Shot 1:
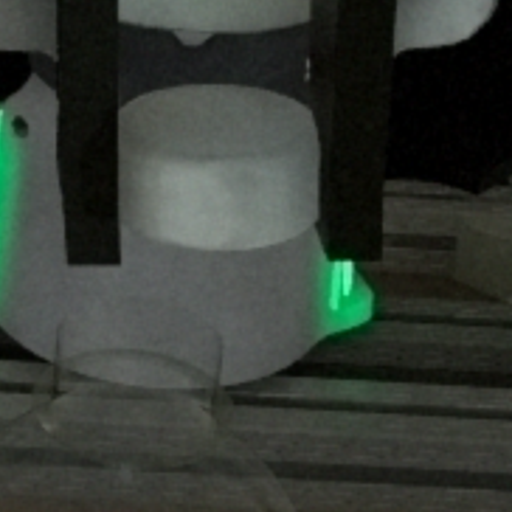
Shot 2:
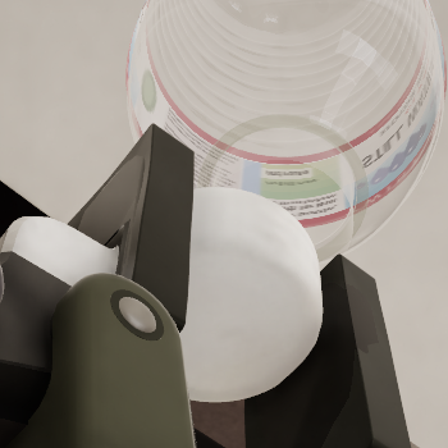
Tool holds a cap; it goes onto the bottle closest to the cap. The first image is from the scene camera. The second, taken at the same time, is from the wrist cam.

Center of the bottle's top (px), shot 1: x=140, y=337
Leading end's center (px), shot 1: x=214, y=201
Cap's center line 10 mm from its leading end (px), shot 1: x=215, y=130
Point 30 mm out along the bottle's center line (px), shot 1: x=161, y=130
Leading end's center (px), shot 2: x=215, y=275
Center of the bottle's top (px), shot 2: x=280, y=225
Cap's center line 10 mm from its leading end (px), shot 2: x=214, y=319
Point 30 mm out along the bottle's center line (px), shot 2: x=272, y=338
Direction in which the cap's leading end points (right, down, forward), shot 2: [0.01, -0.56, 0.83]
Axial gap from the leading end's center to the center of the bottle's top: 19 mm
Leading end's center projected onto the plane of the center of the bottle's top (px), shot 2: x=226, y=209
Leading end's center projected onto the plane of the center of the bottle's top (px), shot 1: x=198, y=329
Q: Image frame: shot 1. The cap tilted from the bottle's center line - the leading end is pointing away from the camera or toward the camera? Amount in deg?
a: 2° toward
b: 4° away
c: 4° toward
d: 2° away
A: d
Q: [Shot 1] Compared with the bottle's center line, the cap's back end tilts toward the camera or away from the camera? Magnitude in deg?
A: Toward, 2°
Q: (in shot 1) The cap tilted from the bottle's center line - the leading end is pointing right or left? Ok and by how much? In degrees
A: Right, 5°
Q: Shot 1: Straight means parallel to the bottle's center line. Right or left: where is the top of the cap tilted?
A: left
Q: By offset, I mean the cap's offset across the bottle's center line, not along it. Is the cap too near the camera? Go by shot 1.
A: No
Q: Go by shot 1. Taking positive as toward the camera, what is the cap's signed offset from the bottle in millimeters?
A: -4 mm
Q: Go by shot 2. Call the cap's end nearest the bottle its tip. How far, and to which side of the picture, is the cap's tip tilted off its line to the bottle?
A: 5° to the left
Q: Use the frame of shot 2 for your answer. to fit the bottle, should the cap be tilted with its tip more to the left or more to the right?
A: right
